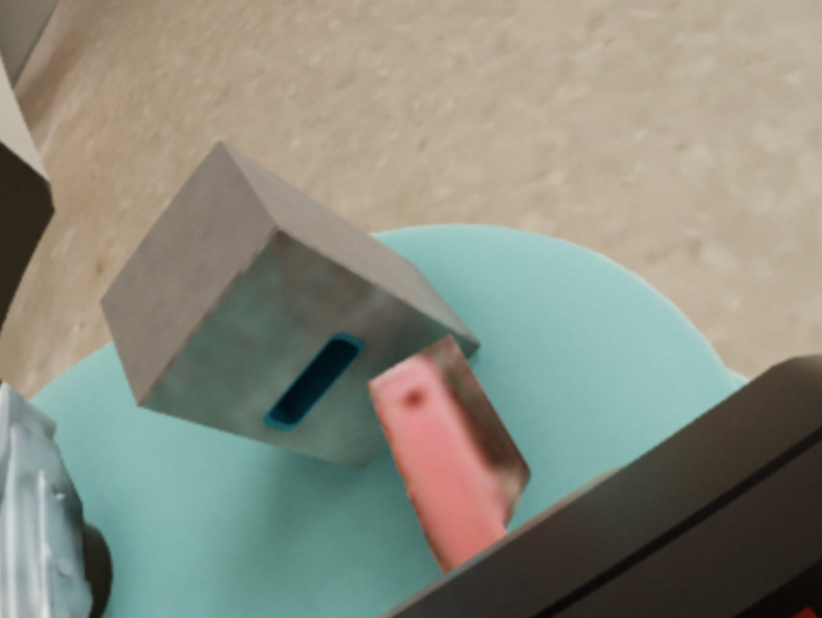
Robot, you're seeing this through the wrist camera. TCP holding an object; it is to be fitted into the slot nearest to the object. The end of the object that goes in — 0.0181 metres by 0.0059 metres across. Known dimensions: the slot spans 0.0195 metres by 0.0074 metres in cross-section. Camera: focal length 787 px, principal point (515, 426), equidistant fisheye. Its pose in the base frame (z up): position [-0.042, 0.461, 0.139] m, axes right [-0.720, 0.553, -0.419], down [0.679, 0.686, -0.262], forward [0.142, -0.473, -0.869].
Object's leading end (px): (409, 362)
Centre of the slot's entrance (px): (313, 383)
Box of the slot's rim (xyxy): [265, 335, 362, 426]
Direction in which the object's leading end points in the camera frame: [-0.43, -0.74, 0.52]
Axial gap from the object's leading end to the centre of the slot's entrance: 4.0 mm
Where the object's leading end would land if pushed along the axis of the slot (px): (399, 348)
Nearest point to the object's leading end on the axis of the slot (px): (323, 398)
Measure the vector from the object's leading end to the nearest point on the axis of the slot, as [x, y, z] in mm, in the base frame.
[13.7, 0.0, 10.3]
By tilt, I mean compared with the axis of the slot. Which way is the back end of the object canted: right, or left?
It's canted left.
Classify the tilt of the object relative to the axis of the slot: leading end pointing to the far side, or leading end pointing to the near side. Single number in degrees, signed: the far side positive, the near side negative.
2.2
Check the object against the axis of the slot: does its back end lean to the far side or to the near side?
Near side
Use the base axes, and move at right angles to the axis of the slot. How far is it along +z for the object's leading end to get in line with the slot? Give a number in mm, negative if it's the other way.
10.3
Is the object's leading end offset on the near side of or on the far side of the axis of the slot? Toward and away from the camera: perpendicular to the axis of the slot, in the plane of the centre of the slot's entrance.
Far side
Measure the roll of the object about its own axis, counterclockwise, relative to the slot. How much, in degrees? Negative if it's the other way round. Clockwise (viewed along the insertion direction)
-23.0
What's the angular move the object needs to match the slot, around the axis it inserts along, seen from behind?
23.0 degrees counterclockwise
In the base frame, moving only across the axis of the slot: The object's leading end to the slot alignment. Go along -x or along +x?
+x
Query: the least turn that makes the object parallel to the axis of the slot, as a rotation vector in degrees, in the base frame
[-4, 0, 7]
